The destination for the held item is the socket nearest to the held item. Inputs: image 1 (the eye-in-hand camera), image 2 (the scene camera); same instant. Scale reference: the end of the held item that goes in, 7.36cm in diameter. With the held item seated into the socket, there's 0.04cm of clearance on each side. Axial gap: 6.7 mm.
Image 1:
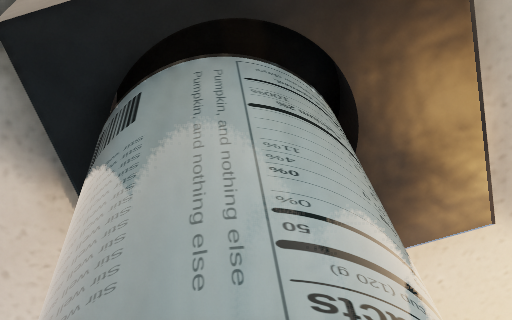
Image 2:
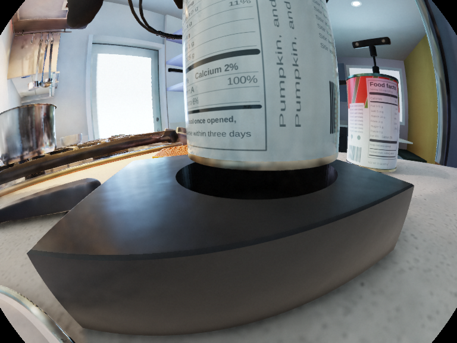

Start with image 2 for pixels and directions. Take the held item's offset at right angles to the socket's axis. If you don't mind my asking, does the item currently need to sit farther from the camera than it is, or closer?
closer
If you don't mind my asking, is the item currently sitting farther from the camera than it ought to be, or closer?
farther
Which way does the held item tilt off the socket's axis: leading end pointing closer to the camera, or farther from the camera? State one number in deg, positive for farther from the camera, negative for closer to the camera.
+1
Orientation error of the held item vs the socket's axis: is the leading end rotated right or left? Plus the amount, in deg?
1 deg left
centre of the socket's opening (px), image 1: [235, 142]
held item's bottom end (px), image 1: [223, 175]
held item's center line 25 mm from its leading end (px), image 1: [226, 221]
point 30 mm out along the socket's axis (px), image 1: [243, 194]
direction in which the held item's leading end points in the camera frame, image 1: [-0.09, -0.45, 0.89]
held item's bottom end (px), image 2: [263, 149]
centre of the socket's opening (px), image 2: [256, 166]
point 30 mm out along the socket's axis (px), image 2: [254, 101]
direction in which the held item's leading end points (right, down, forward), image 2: [0.05, 0.96, 0.29]
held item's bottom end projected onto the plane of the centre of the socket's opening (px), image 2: [263, 163]
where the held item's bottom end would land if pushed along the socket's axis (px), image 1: [221, 164]
